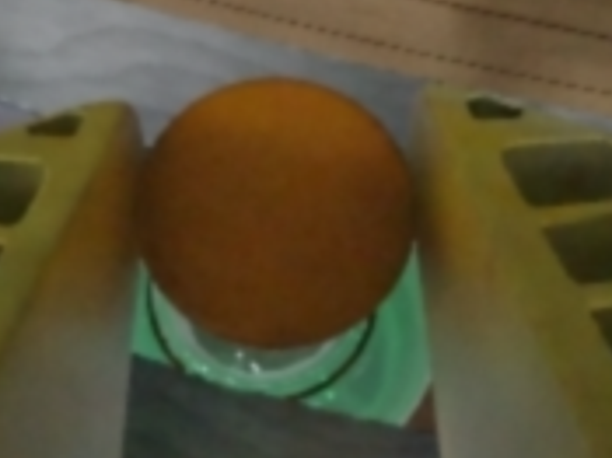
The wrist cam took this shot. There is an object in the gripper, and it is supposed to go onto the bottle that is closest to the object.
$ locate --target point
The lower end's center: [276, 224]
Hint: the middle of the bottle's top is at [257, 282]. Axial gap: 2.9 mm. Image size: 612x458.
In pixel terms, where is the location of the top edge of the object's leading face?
[278, 101]
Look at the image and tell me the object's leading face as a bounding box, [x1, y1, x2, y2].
[146, 101, 406, 351]
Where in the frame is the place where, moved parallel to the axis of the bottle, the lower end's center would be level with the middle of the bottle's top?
[277, 228]
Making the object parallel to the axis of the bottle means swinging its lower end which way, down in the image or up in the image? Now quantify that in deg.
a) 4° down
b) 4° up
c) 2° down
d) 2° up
a
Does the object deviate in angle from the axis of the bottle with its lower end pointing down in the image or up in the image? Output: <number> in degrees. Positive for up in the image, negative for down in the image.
4
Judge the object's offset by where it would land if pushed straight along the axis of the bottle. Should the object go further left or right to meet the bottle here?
left
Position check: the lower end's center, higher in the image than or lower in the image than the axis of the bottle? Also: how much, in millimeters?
6.7 mm higher
